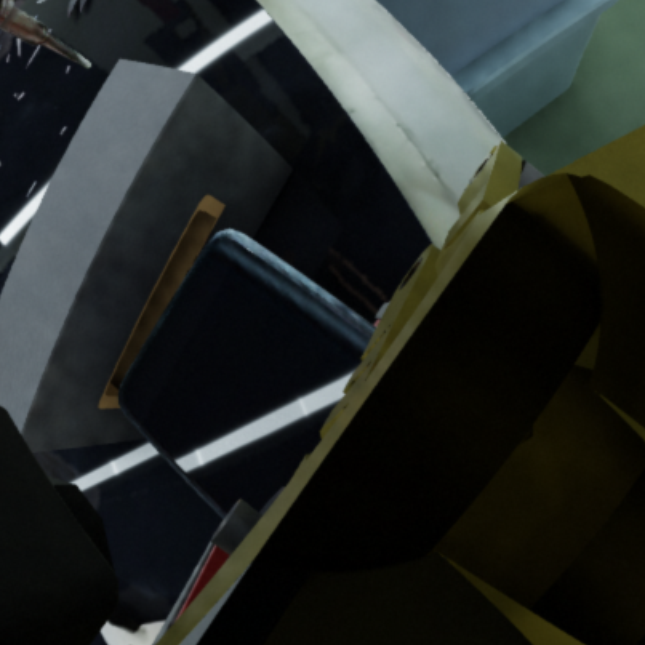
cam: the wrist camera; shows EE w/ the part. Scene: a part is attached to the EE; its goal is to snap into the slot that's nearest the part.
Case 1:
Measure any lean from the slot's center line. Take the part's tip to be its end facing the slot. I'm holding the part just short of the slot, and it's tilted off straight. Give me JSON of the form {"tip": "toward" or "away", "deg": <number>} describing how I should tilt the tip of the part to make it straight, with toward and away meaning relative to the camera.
{"tip": "toward", "deg": 1.8}

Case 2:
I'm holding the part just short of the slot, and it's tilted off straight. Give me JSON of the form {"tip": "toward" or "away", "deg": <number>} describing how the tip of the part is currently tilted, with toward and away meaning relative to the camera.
{"tip": "away", "deg": 1.8}

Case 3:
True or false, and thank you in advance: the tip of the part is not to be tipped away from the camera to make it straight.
True

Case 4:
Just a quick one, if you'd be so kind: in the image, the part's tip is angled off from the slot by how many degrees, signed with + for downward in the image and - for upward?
-4.9°
